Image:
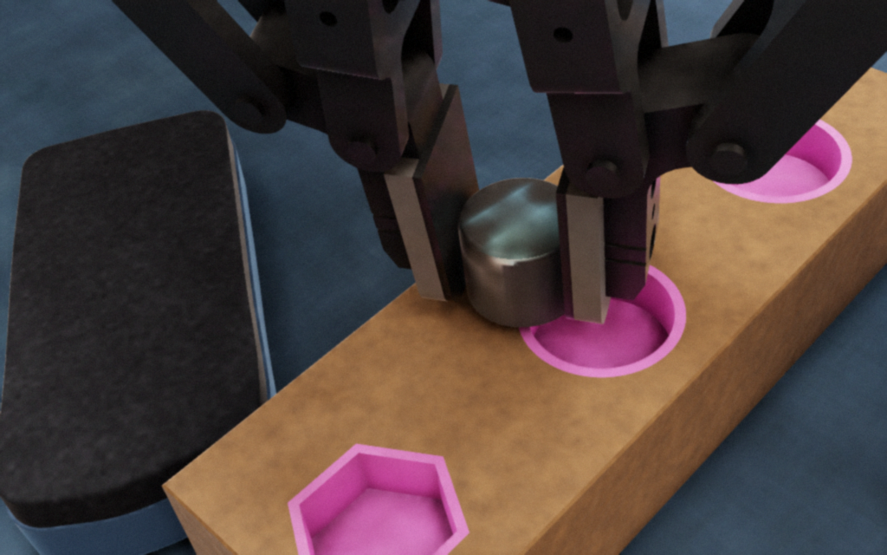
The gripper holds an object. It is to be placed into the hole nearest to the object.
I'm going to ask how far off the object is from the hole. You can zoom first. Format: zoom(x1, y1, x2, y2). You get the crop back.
zoom(290, 20, 820, 550)
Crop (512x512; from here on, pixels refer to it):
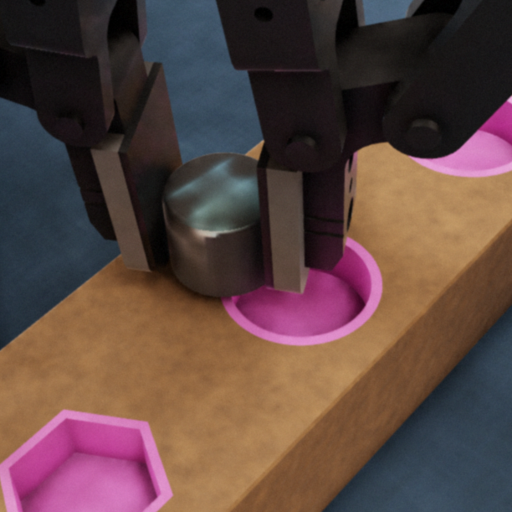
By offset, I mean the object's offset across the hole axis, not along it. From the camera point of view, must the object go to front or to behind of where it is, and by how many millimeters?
To front, 6 mm
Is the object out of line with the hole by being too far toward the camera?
No
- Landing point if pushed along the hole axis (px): (226, 263)
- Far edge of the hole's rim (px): (295, 233)
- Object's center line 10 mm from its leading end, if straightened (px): (223, 219)
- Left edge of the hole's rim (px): (229, 285)
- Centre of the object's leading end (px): (226, 255)
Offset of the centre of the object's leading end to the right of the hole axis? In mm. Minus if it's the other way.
-14
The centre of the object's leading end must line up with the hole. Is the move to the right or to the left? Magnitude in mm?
Right, 14 mm
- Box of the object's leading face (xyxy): [170, 216, 282, 297]
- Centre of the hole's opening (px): (299, 282)
